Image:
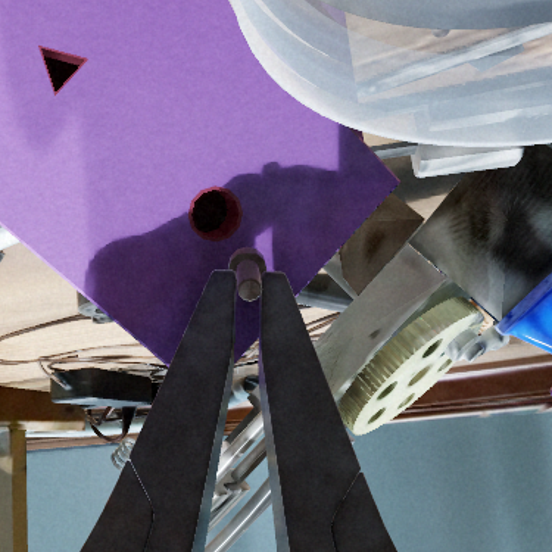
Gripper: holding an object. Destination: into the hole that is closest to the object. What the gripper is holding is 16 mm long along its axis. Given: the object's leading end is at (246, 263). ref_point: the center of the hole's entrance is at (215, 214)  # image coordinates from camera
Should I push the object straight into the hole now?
No. Swing the object's back end 13° to the right and 6° toward the top of the picture, pivoting on its leading end. Shift the object 4 mm to the left and 8 mm toward the top of the picture. Then slide it straight in.
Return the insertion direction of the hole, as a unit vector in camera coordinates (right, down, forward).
[-0.19, -0.18, 0.96]
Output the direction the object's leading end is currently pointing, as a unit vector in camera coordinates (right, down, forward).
[0.03, -0.28, 0.96]
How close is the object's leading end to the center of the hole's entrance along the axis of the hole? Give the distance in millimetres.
Hard to tell from nearly end-on: about 6 to 20 mm. A look from the side would help.
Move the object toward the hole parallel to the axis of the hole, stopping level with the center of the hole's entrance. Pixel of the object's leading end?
(233, 255)
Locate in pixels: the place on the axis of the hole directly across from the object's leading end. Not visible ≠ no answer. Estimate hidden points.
(228, 219)
